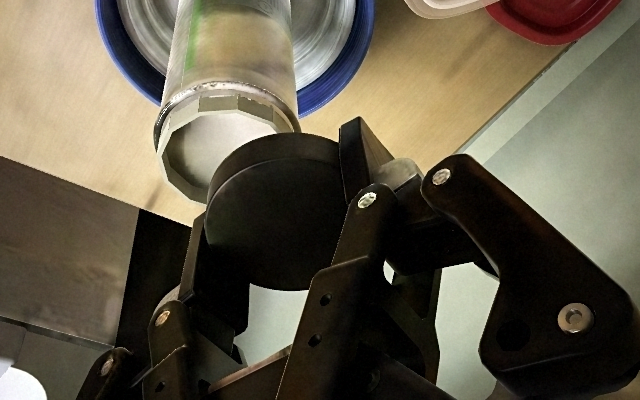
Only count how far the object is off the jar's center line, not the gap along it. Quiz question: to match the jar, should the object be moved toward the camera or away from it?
Away from it

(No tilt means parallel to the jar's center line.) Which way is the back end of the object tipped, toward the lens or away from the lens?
Toward the lens

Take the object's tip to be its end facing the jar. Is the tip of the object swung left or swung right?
It's swung right.

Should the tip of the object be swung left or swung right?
It should be swung left.

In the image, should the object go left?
Yes
